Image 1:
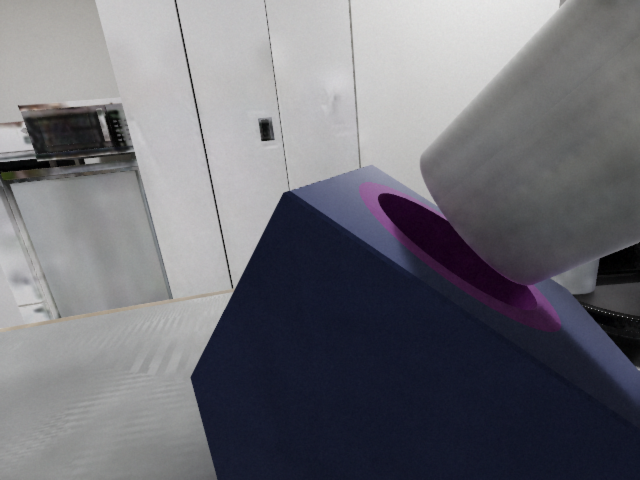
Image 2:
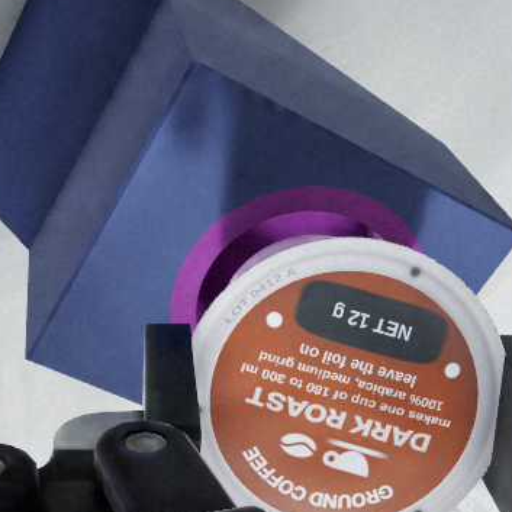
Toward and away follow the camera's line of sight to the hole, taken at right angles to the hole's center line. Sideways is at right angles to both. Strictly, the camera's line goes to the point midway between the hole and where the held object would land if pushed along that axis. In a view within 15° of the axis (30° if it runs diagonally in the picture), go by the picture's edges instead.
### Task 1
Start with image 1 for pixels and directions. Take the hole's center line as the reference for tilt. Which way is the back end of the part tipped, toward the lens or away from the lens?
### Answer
Toward the lens
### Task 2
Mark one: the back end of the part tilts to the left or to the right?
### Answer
right
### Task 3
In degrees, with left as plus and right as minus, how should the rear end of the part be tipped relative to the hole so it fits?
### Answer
+16°
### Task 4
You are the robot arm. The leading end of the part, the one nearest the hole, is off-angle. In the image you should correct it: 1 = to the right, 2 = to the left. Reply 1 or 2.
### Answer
1
